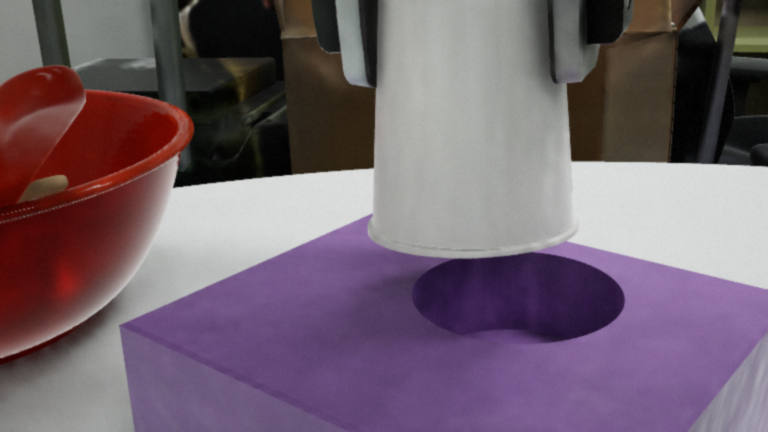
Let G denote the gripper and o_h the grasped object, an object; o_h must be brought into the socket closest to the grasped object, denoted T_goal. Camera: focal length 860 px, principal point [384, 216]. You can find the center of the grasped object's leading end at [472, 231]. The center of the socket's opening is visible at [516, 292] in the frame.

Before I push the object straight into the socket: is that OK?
No. Tilt the object's top 2° to the right and 6° nearer to the camera, pivoting on its leading end. Move the object 10.0 mm to the right and 2.0 mm further from the camera. Then push it straight in.
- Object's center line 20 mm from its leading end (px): [470, 141]
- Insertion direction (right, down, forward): [0.02, 0.94, 0.35]
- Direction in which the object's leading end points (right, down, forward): [0.05, 0.97, 0.24]
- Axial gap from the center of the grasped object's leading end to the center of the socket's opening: 15.2 mm
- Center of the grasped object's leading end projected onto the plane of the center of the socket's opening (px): [471, 294]
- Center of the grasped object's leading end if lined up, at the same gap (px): [518, 229]
